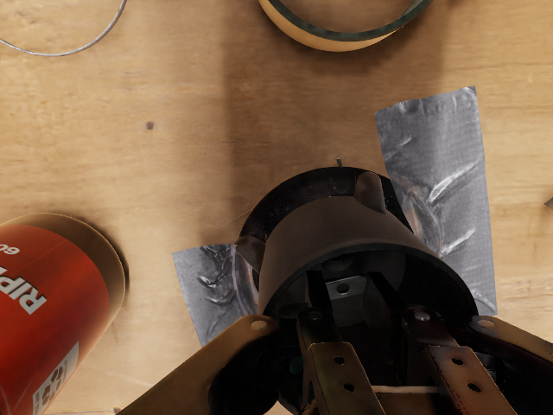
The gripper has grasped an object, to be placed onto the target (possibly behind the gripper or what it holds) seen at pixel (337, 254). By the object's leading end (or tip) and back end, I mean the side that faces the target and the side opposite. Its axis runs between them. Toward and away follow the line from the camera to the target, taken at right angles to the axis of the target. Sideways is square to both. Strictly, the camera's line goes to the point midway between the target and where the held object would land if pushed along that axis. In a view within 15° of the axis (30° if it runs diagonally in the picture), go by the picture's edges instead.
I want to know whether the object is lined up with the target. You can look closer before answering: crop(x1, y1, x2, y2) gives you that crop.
crop(290, 230, 390, 330)
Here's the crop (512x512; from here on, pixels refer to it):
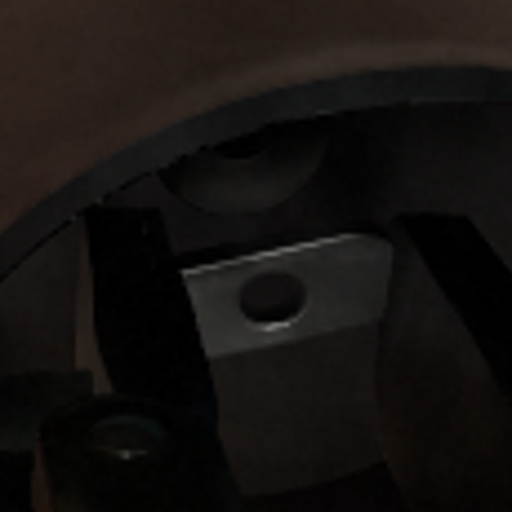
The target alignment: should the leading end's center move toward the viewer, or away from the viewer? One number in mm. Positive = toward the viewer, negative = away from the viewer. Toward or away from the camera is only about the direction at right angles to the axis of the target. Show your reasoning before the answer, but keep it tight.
Leading end at (265, 281), target at (241, 125)
Gap along the axis ≈ 21.0 mm
Pushed straight on, it lands at (226, 183)
Its miss has a component of 48.2 px away from the viewer
Scale that way ≈ 9.24 px/mm
Offset = 48.2 / 9.24 = 5.2 mm
=> 5.2
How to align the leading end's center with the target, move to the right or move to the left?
right
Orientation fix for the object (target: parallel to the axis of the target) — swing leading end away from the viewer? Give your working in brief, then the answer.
If it were straight, the object would be seen about 29° from end-on
It's seen about 35° from end-on
Its back end leans 35 - 29 = 6° away from the viewer, so its leading end points toward the viewer
=> yes
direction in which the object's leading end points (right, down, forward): [0.00, -0.36, 0.93]
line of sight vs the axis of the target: 25 deg
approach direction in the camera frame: [-0.01, -0.26, 0.97]
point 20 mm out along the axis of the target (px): (281, 212)
